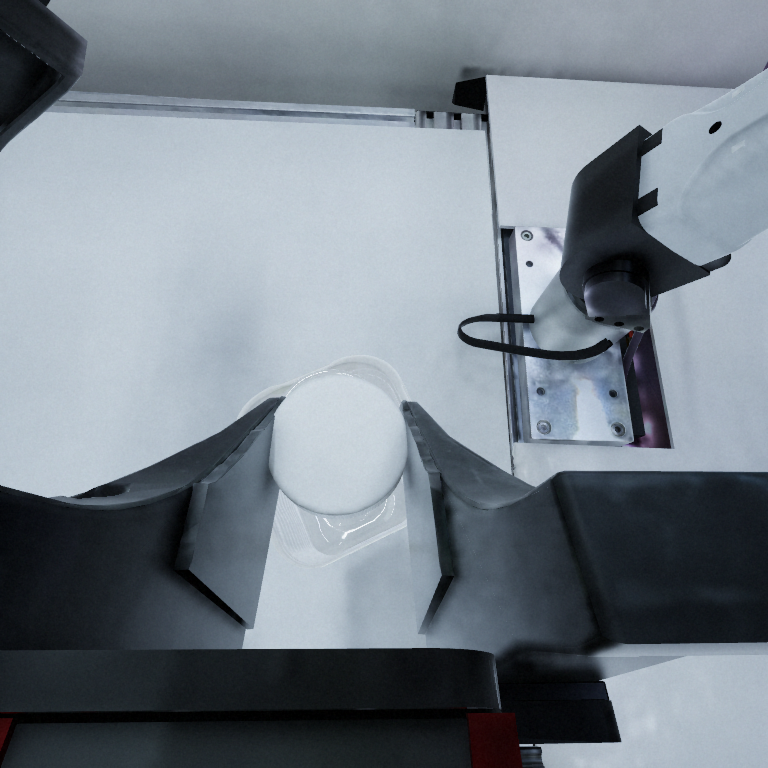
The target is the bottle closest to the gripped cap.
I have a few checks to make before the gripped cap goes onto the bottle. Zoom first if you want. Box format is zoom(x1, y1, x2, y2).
zoom(130, 240, 480, 590)
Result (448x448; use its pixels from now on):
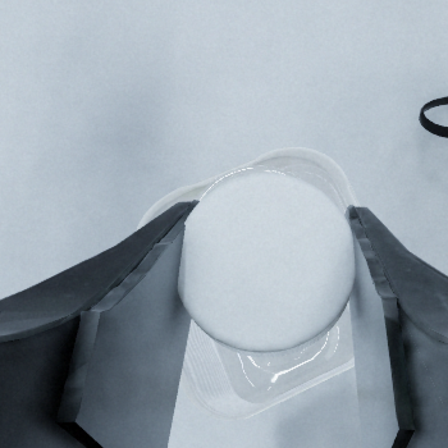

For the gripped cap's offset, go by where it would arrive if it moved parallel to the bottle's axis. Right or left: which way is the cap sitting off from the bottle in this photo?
right

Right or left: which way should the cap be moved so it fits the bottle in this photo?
left

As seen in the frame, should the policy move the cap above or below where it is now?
Above

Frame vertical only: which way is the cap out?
Toward the bottom
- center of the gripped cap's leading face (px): (268, 269)
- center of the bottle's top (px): (257, 231)
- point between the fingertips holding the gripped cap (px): (271, 199)
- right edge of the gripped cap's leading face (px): (353, 269)
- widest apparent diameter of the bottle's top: 144 px
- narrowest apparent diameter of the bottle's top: 137 px
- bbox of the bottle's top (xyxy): [185, 164, 328, 303]
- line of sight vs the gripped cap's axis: 12 degrees

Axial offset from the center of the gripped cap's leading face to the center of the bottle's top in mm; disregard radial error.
Can't tell exactly from nearly end-on: roughly 2 to 18 mm. A side view would settle it.
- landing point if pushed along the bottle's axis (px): (269, 274)
